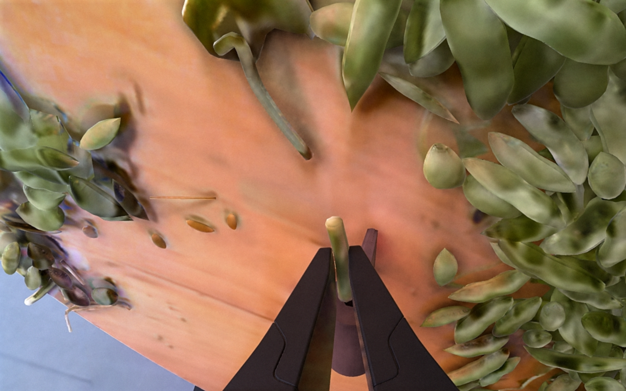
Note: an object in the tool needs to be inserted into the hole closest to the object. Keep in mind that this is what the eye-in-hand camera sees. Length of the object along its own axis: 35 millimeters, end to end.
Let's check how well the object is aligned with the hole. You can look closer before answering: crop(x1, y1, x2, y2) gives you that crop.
crop(270, 220, 410, 360)
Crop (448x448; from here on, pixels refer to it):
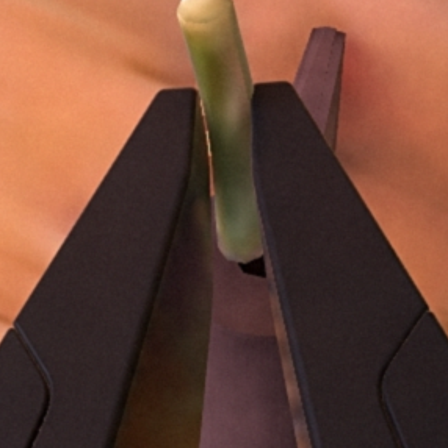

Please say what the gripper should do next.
Tilt the object's back end 7° right, pivoting on its leading end. Move the object 2 mm right and 4 mm away from the camera. Then guide it straight in.

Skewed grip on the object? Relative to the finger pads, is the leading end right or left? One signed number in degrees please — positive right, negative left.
0
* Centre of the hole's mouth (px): (263, 255)
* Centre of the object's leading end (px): (242, 245)
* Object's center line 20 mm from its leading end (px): (222, 115)
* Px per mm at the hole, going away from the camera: 6.8
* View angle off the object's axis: 40°
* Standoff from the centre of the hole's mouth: 7 mm
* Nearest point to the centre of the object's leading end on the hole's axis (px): (264, 217)
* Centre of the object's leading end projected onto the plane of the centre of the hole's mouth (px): (241, 283)
